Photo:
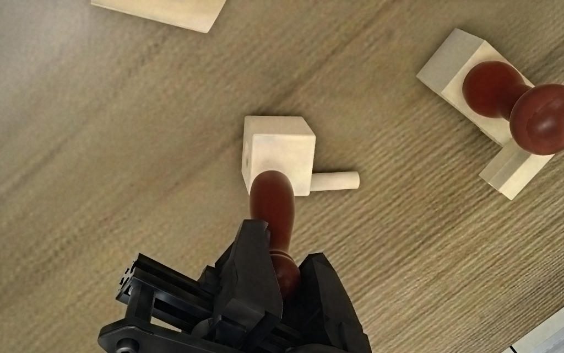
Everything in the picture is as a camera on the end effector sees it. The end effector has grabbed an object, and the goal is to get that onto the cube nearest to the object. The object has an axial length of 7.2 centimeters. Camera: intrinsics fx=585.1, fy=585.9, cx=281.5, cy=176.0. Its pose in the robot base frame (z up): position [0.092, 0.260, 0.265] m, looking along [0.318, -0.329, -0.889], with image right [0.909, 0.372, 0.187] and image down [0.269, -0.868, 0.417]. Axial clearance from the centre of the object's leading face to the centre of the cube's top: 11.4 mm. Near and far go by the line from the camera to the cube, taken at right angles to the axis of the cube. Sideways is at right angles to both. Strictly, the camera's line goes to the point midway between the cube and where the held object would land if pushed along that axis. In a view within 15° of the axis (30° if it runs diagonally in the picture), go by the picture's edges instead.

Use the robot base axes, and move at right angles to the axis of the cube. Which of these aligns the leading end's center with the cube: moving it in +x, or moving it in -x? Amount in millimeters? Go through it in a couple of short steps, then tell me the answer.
Move right ≈ 7.9 mm, along [0.73, 0.68, 0.00]
Move away from the camera ≈ -0.9 mm, along [0.68, -0.73, 0.00]
x: 7.9 × 0.73 + -0.9 × 0.68 = 5.2 mm
So: 5.2 mm +x
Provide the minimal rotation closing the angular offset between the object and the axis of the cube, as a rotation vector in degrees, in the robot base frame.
[-7, 7, 0]
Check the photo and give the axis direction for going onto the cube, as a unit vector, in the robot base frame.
[0.00, 0.00, -1.00]
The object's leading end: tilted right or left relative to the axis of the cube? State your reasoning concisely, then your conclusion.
Leading end at (271, 186)
50 mm back along its center line: (273, 256)
If it were straight, that would be at (295, 247)
The difference has a component of 23.6 px left
At about 2.79 px/mm, that's 23.6 / 2.79 = 8.5 mm
Its tail end leans asin(8.5 / 50) = 10° that way, so its leading end points right
So: Right
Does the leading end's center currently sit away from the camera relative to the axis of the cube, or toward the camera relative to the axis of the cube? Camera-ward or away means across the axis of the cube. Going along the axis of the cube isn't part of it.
Away
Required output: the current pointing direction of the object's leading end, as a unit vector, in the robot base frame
[0.12, 0.12, -0.99]
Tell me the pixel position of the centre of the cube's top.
(282, 167)
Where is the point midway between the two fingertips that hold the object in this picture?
(273, 257)
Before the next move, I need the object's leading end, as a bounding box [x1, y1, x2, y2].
[251, 169, 291, 204]
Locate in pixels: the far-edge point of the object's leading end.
(278, 202)
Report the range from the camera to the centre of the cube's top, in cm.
26.4 cm
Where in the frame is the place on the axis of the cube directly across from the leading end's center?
(287, 177)
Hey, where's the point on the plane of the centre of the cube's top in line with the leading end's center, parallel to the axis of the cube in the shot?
(267, 176)
